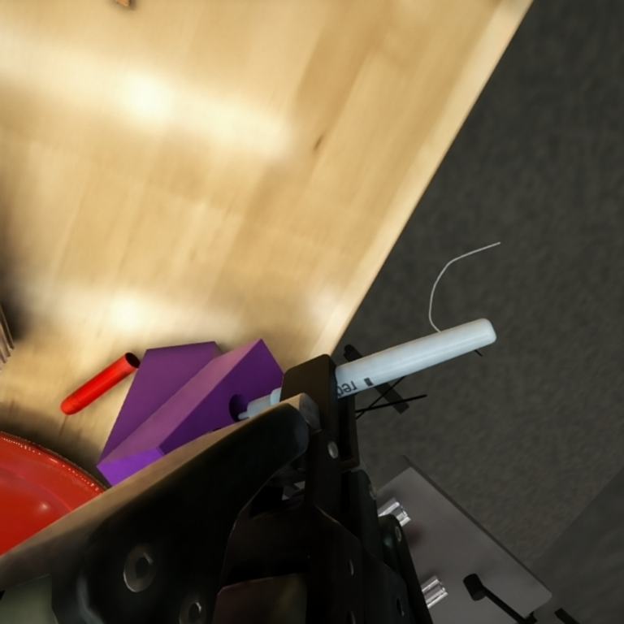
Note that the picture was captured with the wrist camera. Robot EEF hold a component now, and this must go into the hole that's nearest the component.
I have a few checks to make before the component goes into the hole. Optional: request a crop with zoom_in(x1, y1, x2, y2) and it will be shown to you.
zoom_in(190, 360, 290, 460)
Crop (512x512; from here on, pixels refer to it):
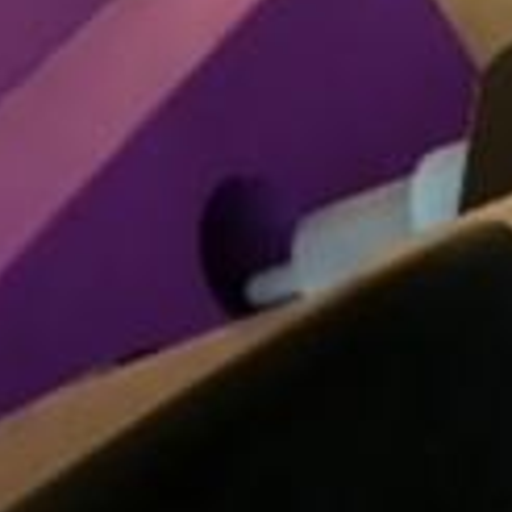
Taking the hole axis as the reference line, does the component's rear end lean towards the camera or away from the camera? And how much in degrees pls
4° away
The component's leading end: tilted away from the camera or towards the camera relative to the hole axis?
Towards
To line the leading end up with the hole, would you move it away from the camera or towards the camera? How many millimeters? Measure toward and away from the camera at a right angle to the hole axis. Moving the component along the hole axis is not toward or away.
2.4 mm away
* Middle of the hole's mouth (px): (257, 250)
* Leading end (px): (250, 293)
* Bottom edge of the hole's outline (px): (277, 328)
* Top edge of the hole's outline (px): (237, 173)
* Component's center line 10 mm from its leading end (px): (338, 262)
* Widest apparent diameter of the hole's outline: 159 px
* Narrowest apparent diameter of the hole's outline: 110 px
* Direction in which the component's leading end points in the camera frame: [-0.83, 0.38, 0.40]
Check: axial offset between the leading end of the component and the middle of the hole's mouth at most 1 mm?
Yes
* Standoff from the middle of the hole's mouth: 0.2 mm
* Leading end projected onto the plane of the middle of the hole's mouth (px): (248, 293)
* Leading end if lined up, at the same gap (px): (259, 249)
